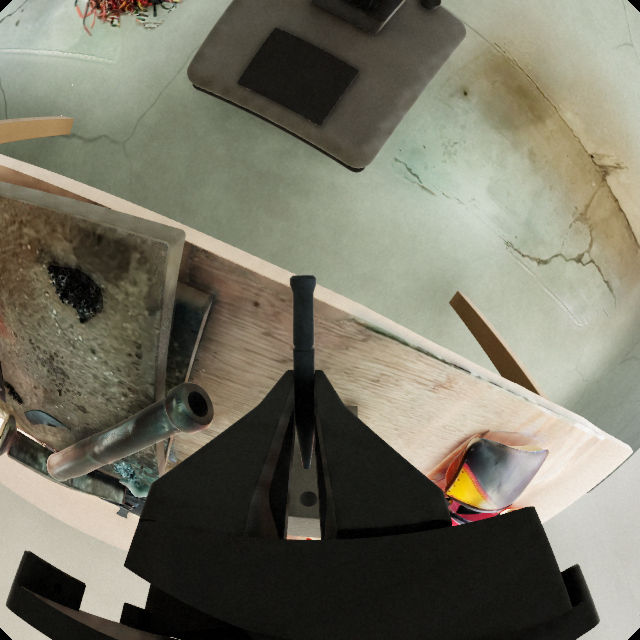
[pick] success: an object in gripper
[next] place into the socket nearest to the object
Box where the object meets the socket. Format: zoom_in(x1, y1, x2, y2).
zoom_in(230, 390, 380, 540)
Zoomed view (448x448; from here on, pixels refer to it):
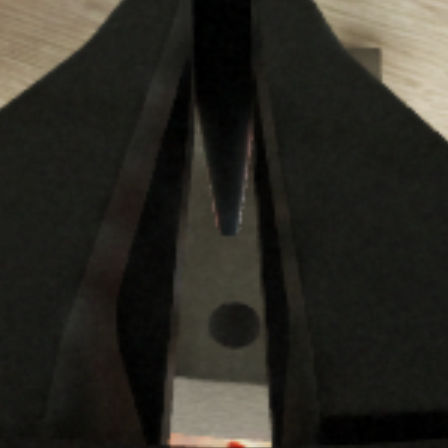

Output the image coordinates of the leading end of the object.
[228, 230]

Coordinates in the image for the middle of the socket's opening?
[234, 325]

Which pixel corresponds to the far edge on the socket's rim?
[233, 302]

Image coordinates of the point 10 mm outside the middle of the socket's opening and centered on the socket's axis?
[232, 300]

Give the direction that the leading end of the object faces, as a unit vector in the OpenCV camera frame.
[0.00, 0.98, 0.18]

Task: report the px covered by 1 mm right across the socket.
6.0

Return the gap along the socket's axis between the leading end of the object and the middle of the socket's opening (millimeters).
32.9 mm

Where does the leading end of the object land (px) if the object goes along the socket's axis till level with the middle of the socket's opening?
[234, 325]

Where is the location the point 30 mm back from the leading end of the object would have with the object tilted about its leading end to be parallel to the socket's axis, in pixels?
[221, 99]

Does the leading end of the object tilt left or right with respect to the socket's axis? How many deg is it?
left, 1°

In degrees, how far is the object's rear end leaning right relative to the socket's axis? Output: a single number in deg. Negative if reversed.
1

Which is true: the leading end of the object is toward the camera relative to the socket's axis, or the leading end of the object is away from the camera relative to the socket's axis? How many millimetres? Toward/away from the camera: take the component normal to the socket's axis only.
0.0 mm

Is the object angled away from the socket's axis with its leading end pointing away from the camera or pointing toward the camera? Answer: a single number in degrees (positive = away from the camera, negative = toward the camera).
-21

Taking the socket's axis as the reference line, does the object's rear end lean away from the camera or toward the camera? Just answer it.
away
